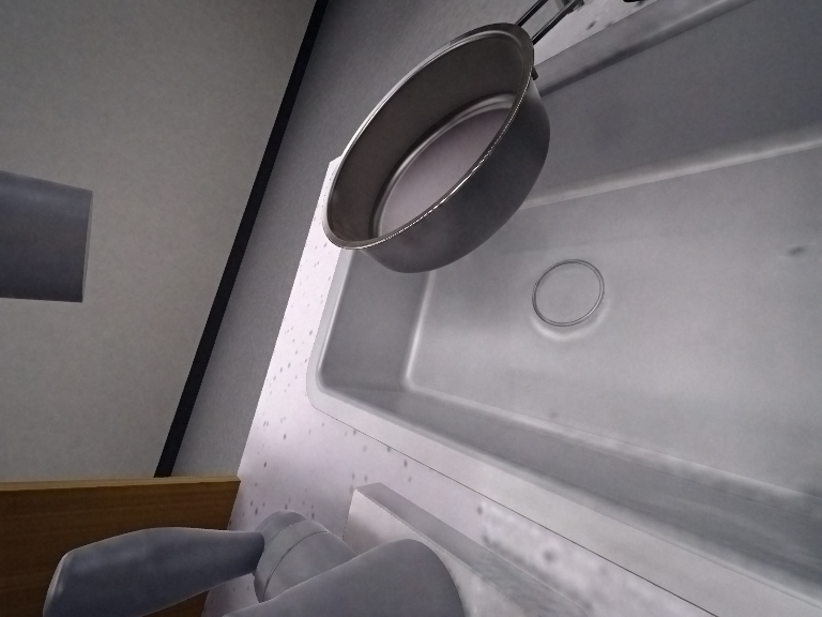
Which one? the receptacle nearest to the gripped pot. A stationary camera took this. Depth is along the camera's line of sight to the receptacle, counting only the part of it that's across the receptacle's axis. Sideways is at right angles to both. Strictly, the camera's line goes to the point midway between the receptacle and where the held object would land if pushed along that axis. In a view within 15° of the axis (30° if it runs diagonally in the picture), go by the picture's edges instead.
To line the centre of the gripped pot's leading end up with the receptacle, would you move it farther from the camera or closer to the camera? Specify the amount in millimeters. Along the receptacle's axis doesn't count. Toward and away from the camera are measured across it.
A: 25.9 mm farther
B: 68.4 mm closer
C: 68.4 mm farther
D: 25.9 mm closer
D
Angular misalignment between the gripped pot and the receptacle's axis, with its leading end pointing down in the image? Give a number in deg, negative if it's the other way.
8
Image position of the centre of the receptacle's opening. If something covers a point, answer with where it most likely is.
(490, 252)
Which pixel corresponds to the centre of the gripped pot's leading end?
(449, 187)
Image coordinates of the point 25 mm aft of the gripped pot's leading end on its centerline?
(413, 145)
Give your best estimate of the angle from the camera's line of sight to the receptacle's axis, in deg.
42°
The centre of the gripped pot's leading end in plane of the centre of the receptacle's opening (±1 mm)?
no
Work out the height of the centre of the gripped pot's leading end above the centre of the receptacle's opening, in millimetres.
19.0 mm
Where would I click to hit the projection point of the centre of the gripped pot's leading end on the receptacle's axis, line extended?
(464, 233)
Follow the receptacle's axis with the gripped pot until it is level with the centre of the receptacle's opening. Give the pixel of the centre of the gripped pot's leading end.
(474, 208)
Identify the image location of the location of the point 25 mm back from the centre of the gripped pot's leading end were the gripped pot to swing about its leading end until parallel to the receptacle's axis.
(408, 153)
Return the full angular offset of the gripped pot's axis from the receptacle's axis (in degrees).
8°
